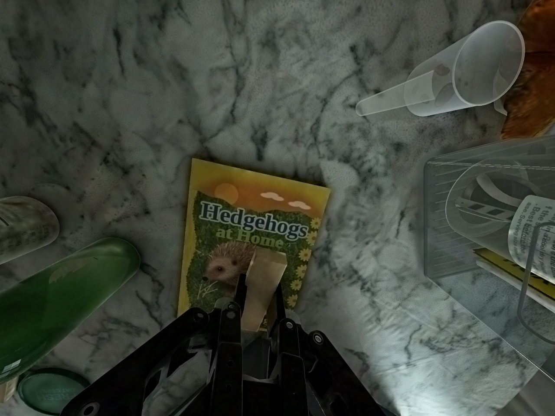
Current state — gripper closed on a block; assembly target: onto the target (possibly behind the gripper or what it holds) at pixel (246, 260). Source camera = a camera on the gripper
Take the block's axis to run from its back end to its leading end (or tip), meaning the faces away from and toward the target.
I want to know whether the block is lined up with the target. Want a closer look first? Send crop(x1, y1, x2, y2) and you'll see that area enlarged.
crop(110, 80, 410, 380)
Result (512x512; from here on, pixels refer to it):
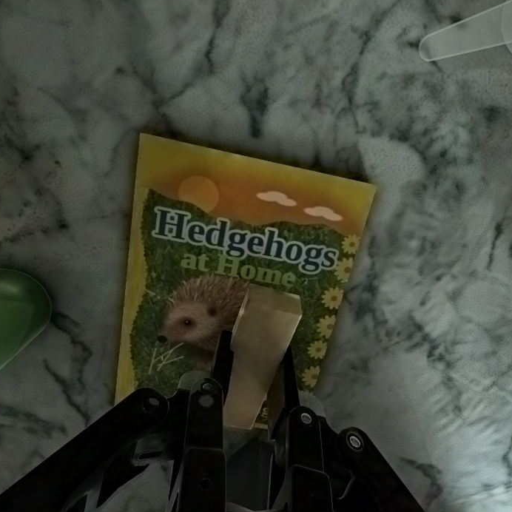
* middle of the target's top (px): (233, 307)
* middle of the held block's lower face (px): (251, 348)
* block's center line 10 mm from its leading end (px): (250, 363)
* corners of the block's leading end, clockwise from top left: (250, 281), (299, 294), (252, 404), (208, 394)
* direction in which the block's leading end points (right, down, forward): [-0.05, -0.35, 0.93]
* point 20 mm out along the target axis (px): (229, 327)
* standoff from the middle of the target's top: 35.6 mm
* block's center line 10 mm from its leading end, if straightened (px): (250, 362)
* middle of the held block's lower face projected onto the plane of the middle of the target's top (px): (254, 308)

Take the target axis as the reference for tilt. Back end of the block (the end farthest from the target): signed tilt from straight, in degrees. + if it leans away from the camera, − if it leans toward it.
4°

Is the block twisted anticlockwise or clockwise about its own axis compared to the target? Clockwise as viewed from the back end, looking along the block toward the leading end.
clockwise

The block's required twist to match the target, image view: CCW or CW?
CCW
